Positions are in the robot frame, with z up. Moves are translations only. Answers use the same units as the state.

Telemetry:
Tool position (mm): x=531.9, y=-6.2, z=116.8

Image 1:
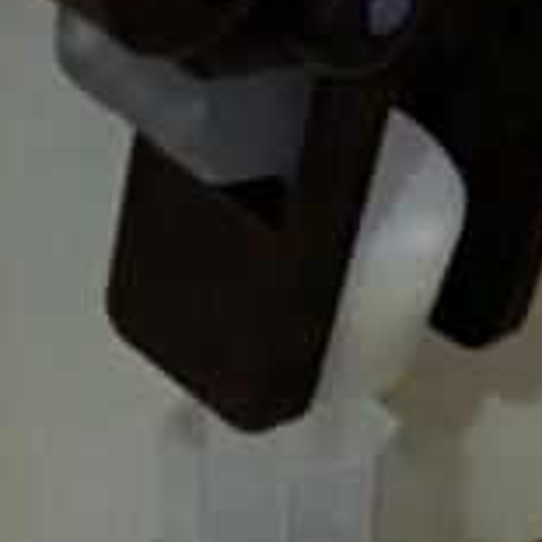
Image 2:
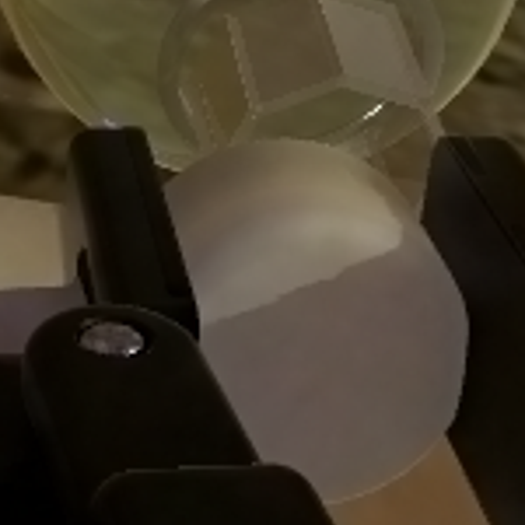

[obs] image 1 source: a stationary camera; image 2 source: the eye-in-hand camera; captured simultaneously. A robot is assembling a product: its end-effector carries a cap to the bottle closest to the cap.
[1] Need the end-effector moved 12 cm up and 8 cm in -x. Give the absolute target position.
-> x=451.9, y=-6.2, z=236.8
